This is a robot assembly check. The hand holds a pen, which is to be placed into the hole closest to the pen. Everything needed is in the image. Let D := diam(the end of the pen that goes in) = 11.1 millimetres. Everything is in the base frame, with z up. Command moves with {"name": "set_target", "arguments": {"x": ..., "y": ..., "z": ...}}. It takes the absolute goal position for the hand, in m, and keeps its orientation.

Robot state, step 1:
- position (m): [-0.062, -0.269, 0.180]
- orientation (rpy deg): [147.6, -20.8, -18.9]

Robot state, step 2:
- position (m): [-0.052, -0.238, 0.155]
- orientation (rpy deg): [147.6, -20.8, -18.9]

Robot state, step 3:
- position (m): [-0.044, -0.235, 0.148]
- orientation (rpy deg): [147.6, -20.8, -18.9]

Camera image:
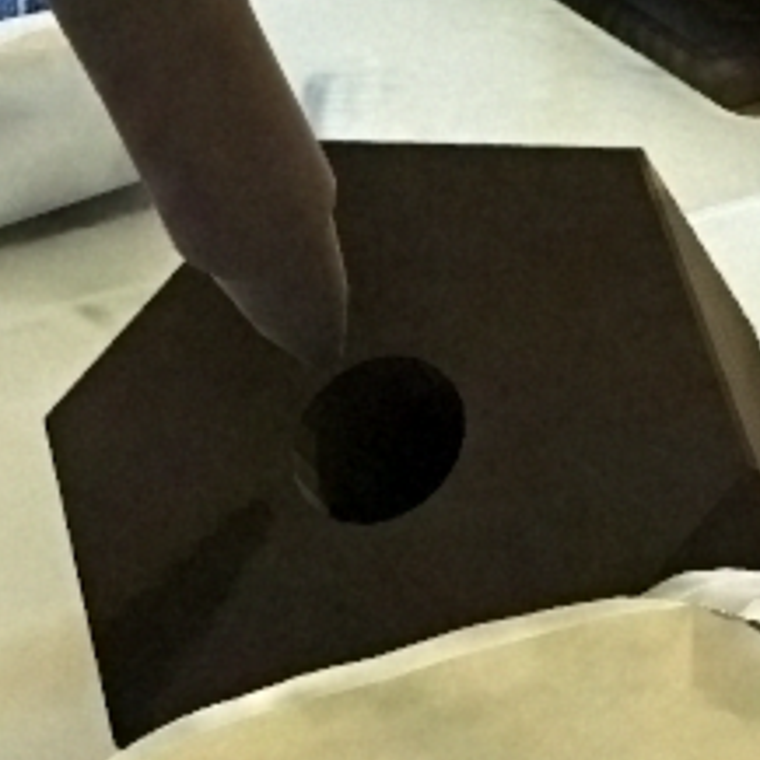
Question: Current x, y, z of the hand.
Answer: [-0.044, -0.235, 0.148]
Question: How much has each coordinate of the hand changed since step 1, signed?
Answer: [0.018, 0.034, -0.032]
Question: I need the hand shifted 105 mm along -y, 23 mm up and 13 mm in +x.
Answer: {"name": "set_target", "arguments": {"x": -0.031, "y": -0.340, "z": 0.171}}
